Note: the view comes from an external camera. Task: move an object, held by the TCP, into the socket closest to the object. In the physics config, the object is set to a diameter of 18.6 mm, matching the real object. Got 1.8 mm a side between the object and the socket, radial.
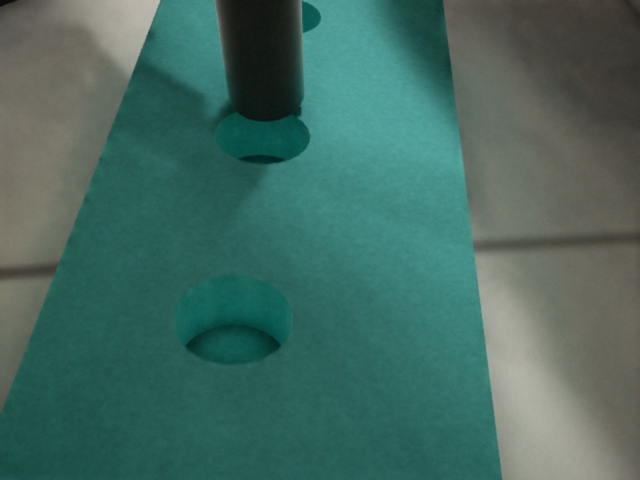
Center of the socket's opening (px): (262, 134)
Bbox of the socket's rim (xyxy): [214, 107, 310, 164]
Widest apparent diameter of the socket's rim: 96 px
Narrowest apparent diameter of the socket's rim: 56 px
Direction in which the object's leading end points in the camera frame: [0.01, 0.55, 0.83]
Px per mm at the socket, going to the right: 4.3
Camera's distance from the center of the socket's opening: 20.8 cm
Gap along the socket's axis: 2.7 mm
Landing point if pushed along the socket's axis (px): (266, 102)
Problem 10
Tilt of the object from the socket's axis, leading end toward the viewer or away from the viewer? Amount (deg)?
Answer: 14° away
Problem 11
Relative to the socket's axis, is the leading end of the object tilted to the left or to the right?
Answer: Right
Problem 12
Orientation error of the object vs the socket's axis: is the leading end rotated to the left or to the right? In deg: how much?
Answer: 5° right
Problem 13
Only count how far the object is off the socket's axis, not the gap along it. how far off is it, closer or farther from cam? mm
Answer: farther, 13.5 mm
